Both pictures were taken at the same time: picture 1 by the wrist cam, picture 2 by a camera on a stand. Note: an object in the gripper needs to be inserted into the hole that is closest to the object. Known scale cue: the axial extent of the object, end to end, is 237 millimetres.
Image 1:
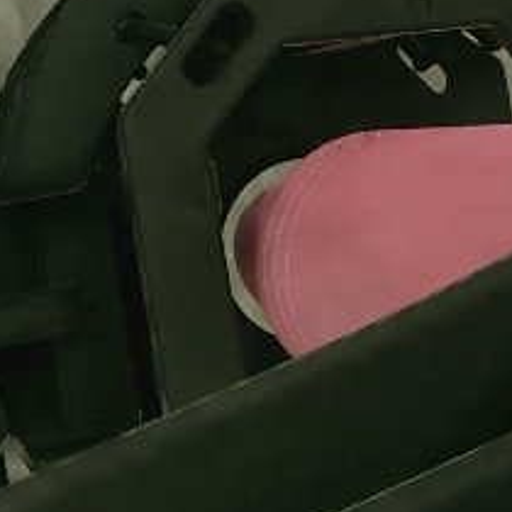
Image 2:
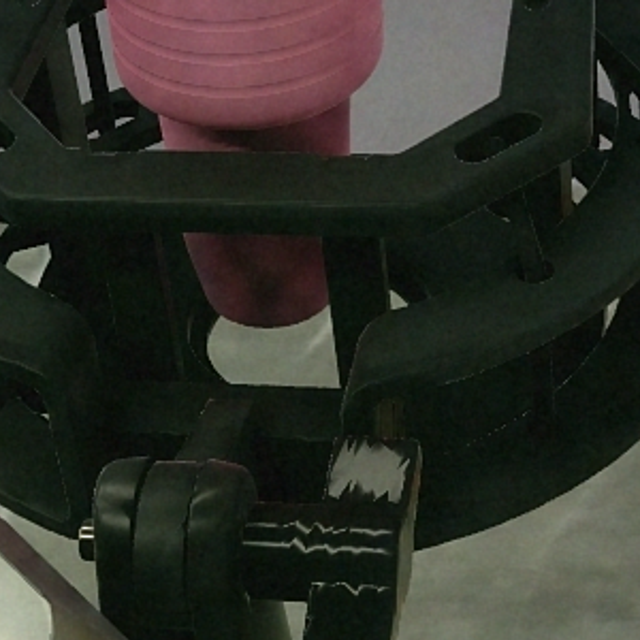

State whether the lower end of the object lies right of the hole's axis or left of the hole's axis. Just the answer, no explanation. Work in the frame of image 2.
left
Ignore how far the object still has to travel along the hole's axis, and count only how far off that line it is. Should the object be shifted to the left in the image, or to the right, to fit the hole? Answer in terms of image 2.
It should be shifted to the right.
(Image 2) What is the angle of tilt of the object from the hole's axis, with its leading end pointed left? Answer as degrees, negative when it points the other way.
1
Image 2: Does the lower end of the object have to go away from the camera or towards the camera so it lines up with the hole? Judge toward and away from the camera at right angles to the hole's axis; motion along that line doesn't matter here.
away
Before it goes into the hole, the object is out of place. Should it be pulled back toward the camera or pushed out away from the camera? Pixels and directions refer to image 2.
Pushed out
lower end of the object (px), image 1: [285, 244]
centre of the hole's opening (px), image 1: [314, 249]
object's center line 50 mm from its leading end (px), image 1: [421, 268]
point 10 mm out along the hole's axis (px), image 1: [336, 252]
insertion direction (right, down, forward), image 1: [-0.31, 0.02, 0.95]
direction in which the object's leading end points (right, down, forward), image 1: [-0.32, 0.00, 0.95]
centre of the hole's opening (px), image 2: [306, 312]
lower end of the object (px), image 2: [272, 293]
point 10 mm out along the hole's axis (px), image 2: [299, 251]
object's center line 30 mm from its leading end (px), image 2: [253, 93]
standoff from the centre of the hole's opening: 8.6 mm
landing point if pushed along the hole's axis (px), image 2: [279, 346]
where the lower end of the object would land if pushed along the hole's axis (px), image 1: [267, 242]
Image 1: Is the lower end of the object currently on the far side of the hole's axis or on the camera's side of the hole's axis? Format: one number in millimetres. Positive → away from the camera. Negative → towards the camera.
-7.3
